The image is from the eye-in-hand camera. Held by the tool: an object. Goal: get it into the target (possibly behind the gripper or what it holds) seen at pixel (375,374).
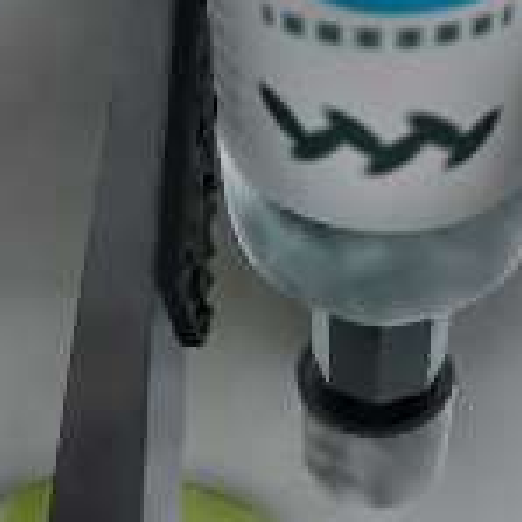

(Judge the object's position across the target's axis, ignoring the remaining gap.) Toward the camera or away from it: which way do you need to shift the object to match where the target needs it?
Away
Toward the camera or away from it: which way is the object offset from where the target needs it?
Toward
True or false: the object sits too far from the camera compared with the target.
False
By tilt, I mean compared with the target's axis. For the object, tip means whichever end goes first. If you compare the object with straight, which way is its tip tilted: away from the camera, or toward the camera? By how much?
Toward the camera, 2.0 degrees
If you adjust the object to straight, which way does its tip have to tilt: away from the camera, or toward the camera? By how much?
Away from the camera, 2.0 degrees
